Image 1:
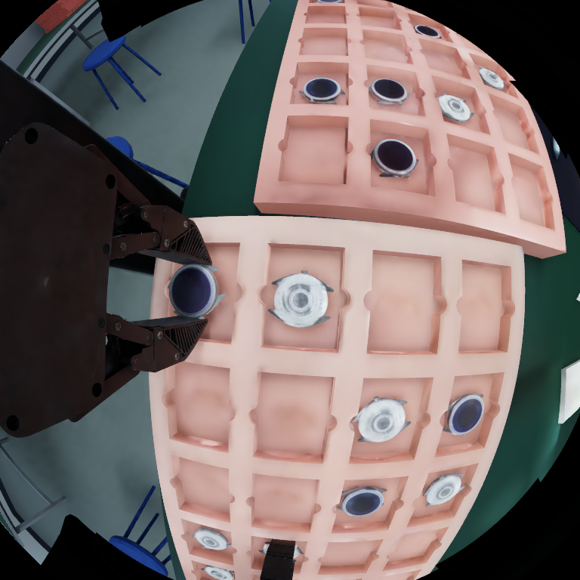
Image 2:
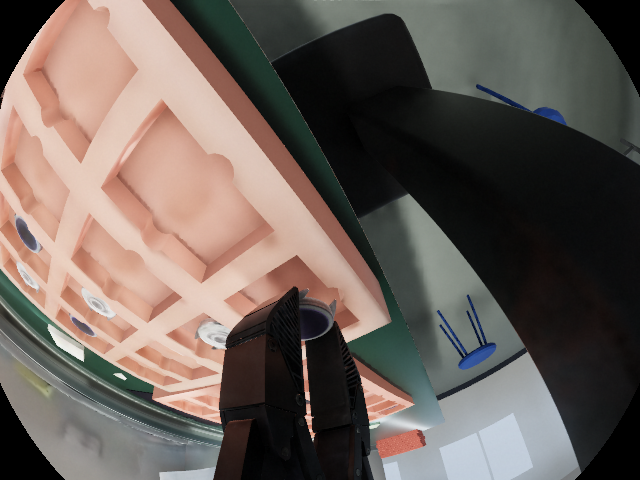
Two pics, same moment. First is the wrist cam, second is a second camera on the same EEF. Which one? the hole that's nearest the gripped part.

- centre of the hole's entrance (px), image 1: (200, 291)
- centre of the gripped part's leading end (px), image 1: (196, 291)
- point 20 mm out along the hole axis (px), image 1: (189, 290)
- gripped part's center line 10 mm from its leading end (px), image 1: (190, 290)
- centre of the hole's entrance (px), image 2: (296, 313)
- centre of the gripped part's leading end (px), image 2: (300, 313)
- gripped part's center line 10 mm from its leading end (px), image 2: (301, 325)
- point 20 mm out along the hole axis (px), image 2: (297, 338)
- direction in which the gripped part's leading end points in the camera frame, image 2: [-0.11, -0.58, 0.81]
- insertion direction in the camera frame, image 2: [-0.11, -0.59, 0.80]
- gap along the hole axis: 1.6 mm
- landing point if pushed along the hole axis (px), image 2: (300, 311)
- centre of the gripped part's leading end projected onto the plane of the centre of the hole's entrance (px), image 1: (197, 291)
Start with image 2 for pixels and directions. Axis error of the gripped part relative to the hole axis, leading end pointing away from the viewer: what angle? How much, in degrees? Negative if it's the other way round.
1
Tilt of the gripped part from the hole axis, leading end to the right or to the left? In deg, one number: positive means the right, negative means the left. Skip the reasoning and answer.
1
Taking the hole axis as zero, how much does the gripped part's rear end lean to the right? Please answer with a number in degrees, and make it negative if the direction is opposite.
-1
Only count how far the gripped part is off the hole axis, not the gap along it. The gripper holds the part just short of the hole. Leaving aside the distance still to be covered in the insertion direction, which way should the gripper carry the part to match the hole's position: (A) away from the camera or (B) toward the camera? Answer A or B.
A
